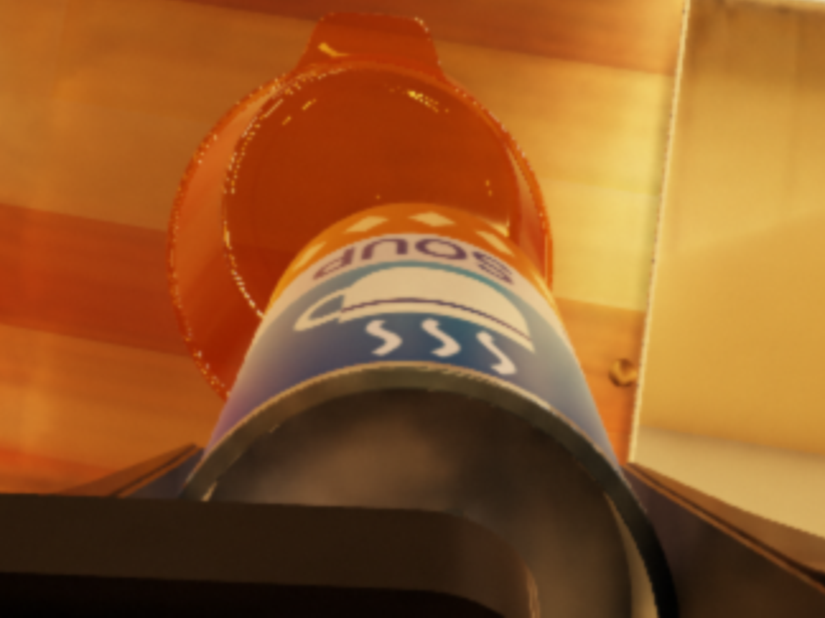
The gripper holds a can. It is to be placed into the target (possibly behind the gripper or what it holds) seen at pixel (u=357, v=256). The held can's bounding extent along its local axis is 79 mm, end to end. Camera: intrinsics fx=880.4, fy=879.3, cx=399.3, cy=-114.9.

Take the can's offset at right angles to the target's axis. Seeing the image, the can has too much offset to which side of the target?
The right

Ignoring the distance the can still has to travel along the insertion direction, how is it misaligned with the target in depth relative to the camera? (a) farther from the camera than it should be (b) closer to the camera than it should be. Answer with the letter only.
a

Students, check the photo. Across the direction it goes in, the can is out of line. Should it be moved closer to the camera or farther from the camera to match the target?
Closer
